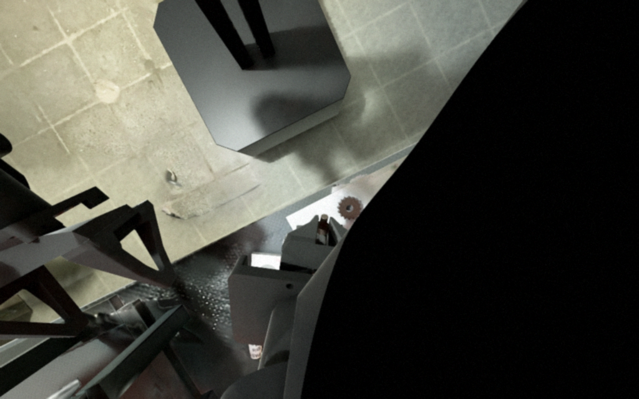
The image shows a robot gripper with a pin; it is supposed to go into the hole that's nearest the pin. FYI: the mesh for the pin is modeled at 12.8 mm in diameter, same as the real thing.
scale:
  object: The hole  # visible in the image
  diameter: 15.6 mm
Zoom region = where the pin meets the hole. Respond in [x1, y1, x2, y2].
[260, 190, 360, 290]
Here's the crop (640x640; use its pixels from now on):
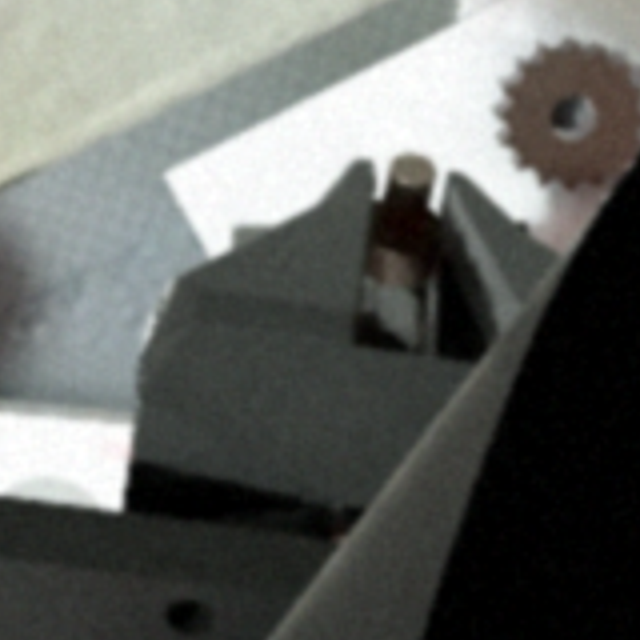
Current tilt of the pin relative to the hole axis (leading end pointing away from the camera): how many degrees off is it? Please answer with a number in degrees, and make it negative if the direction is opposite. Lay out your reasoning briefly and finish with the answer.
If it were straight, the pin would be seen about 44° from end-on
It's seen about 43° from end-on
Its rear end leans 44 - 43 = 1° closer to the camera, so its leading end points farther from the camera
Answer: 1
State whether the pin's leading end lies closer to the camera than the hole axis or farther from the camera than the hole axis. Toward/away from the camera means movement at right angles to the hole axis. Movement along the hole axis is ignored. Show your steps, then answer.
Leading end at [395, 257], hole at [380, 318]
Gap along the axis ≈ 18.6 mm
Pushed straight in, it lands at [380, 333]
Its miss has a component of 14.8 px closer to the camera
Scale that way ≈ 4.58 px/mm
Offset = 14.8 / 4.58 = 3.2 mm
Answer: closer
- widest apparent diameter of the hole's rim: 92 px
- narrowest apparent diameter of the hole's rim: 70 px
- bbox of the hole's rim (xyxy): [334, 283, 425, 355]
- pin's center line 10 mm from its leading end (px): [404, 213]
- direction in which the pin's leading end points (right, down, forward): [-0.13, 0.78, 0.62]
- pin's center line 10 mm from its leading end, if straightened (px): [403, 213]
